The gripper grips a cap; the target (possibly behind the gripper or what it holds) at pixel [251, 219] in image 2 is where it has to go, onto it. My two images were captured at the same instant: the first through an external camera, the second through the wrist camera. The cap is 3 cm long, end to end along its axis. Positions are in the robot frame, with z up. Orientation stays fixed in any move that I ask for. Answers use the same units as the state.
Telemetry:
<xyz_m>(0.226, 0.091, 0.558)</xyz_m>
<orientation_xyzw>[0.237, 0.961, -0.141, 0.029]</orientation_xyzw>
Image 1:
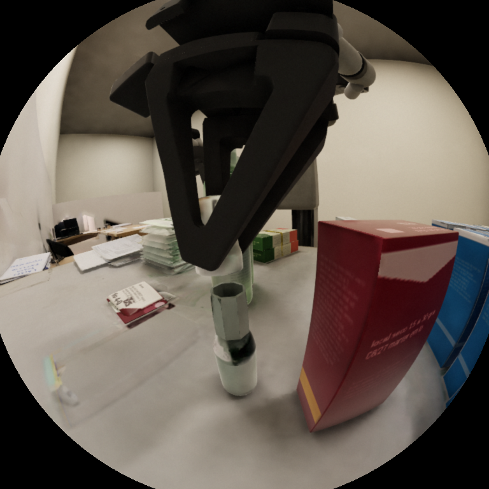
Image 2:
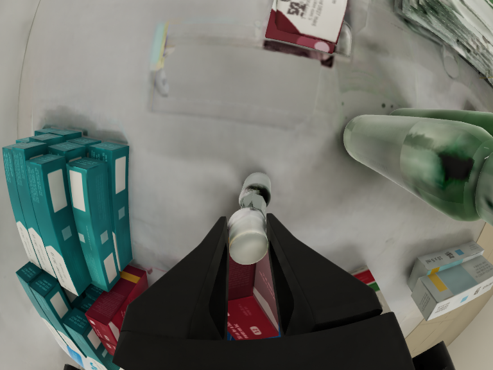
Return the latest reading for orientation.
[0.237, 0.961, -0.141, 0.029]

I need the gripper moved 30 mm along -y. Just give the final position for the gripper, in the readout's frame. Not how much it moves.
(0.226, 0.061, 0.558)
